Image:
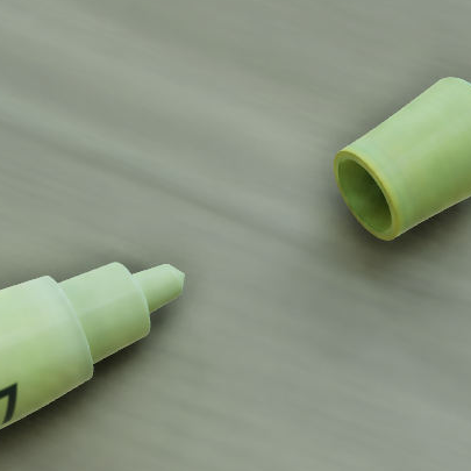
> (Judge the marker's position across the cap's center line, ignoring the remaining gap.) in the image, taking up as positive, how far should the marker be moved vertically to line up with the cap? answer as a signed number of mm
-4 mm

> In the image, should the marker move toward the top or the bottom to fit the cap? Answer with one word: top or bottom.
bottom

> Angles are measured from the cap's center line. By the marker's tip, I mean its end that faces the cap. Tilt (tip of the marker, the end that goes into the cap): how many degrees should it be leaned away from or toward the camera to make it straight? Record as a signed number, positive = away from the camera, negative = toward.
-6°

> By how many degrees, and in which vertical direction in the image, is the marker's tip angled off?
7° down

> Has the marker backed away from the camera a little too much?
Yes

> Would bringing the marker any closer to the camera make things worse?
No
